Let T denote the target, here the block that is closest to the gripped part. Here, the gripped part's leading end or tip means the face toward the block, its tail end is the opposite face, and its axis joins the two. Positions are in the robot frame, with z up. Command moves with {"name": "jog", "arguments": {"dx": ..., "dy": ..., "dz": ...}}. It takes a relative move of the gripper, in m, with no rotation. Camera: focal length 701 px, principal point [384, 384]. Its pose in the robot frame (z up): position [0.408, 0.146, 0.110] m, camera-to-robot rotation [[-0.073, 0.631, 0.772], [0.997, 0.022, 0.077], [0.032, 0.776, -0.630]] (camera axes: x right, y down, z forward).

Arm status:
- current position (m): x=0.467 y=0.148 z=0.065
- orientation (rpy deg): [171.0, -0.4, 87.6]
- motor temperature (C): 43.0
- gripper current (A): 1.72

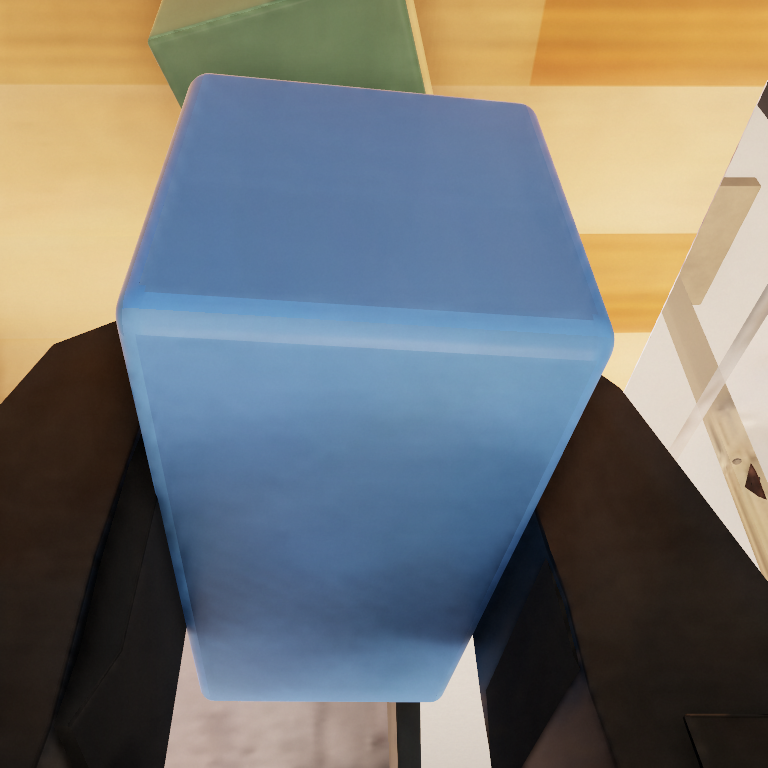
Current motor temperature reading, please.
43.0 C
